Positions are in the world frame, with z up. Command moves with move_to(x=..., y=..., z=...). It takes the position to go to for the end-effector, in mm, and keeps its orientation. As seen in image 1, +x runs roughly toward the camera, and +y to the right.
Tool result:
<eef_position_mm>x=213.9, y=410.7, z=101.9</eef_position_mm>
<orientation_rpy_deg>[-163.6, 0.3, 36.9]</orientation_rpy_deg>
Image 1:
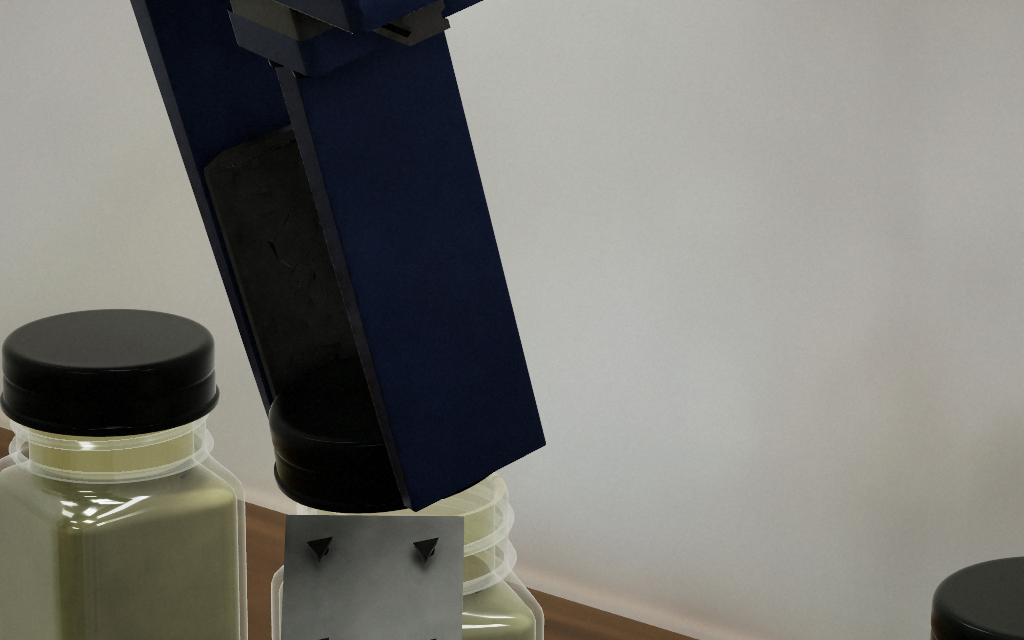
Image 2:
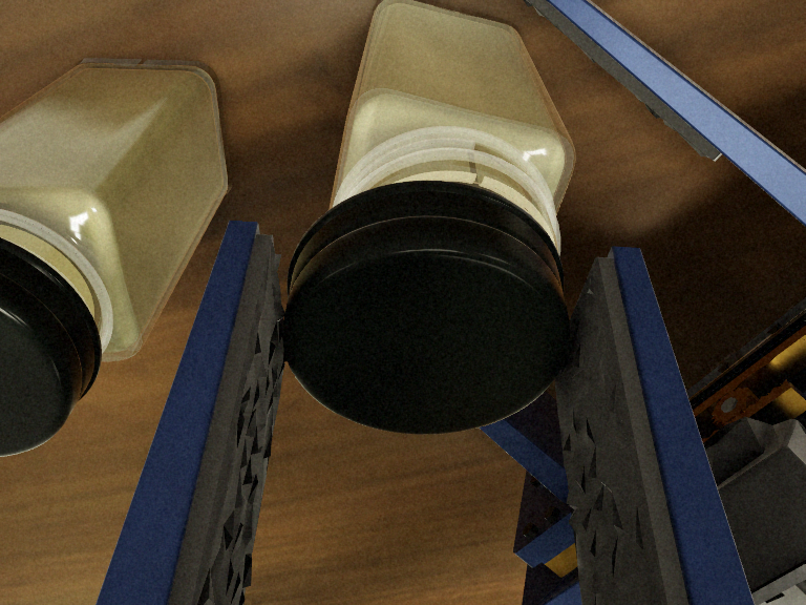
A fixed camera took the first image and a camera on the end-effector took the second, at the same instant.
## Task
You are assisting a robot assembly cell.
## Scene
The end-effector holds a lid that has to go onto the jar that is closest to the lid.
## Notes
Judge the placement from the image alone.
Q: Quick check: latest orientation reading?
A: [-163.6, 0.3, 36.9]
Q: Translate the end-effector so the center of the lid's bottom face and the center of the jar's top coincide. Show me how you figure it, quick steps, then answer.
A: Now at x=213.9, y=410.7, z=101.9
Move by x=2.0, y=2.4, z=-4.3
x: 213.9 + 2.0 = 215.9
y: 410.7 + 2.4 = 413.1
z: 101.9 - 4.3 = 97.6
Answer: move_to(x=215.9, y=413.1, z=97.6)
